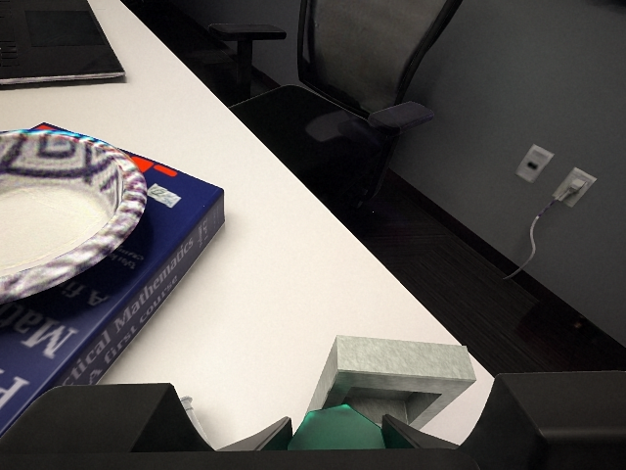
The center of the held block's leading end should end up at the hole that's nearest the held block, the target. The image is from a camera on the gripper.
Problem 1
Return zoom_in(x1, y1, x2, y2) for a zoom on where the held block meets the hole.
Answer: zoom_in(240, 150, 560, 470)
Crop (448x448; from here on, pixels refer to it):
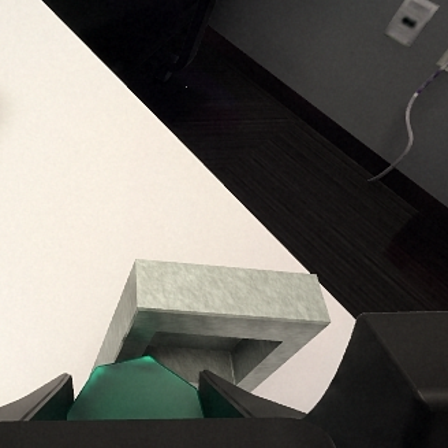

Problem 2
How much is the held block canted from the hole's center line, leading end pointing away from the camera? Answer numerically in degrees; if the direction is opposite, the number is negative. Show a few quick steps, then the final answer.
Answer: Leading end at [126, 376]
10 mm back along its center line: [133, 411]
If it were straight, that would be at [127, 411]
The difference has a component of 1.0 px away from the camera
At about 0.97 px/mm, that's 1.0 / 0.97 = 1.0 mm
Its back end leans asin(1.0 / 10) = 6° that way, so its leading end points towards the camera
Final answer: -6

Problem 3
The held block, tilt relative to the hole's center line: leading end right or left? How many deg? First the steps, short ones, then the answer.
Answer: Leading end at [126, 376]
10 mm back along its center line: [133, 411]
If it were straight, that would be at [127, 411]
The difference has a component of 5.4 px right
At about 3.27 px/mm, that's 5.4 / 3.27 = 1.7 mm
Its back end leans asin(1.7 / 10) = 10° that way, so its leading end points left
Final answer: Left, 10°

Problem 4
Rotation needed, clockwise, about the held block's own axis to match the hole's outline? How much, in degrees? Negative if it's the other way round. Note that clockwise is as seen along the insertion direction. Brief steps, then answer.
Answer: Across its leading end, its midline runs from [98, 382] to [155, 370]
Matched to the hole, that would run from [98, 380] to [154, 372]
So it's rolled about 14° counterclockwise
Final answer: +14

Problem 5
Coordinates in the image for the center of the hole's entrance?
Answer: [200, 361]

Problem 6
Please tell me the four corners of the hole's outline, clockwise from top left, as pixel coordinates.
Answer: [155, 331], [284, 340], [236, 385], [128, 378]

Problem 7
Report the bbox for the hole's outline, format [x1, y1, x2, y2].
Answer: [128, 331, 284, 385]

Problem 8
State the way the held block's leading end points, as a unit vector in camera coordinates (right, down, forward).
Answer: [-0.17, -0.75, 0.64]

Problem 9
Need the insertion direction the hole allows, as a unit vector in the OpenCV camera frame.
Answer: [0.01, -0.71, 0.70]

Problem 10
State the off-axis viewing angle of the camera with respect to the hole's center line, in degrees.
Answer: 71°

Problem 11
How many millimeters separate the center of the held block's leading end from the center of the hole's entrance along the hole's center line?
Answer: 4.1 mm

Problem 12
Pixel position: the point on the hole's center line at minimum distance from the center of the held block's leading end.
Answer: [201, 374]

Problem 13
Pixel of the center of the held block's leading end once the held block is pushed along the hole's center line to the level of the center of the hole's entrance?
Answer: [126, 362]
